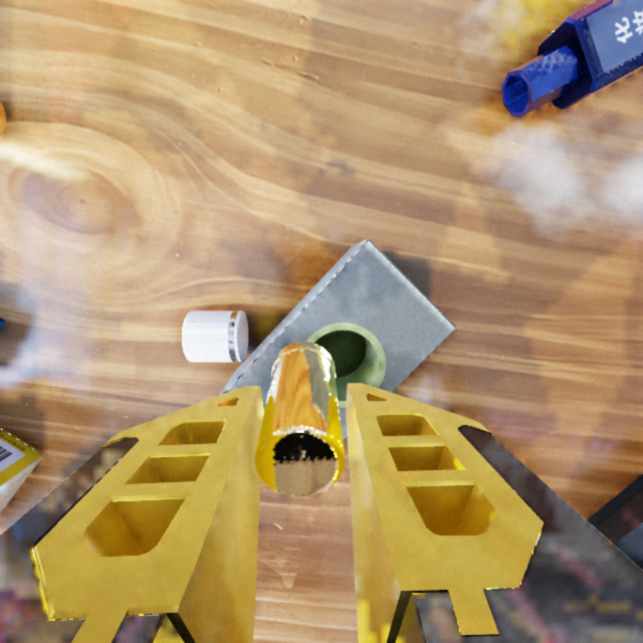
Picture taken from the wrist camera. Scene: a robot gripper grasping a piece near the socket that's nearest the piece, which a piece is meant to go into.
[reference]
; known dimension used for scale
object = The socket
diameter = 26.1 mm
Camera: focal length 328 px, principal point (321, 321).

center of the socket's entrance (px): (342, 366)
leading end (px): (303, 369)
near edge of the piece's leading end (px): (298, 342)
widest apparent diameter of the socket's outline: 74 px
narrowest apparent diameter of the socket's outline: 70 px
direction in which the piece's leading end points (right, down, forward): [-0.03, -0.39, 0.92]
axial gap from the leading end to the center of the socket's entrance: 4.3 mm
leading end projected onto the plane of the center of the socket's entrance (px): (304, 365)
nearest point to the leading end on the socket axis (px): (343, 370)
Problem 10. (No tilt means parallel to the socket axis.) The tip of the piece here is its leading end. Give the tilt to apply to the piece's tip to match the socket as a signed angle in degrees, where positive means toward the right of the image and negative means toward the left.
-3°
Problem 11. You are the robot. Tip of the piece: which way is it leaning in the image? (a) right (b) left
a
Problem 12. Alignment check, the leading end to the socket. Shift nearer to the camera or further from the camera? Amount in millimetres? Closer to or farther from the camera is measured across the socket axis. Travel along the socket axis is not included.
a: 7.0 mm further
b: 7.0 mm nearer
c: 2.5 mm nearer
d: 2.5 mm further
d
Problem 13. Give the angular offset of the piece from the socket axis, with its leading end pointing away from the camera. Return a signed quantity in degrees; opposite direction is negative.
-13
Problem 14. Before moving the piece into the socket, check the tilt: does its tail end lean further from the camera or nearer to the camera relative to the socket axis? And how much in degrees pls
further, 13 degrees
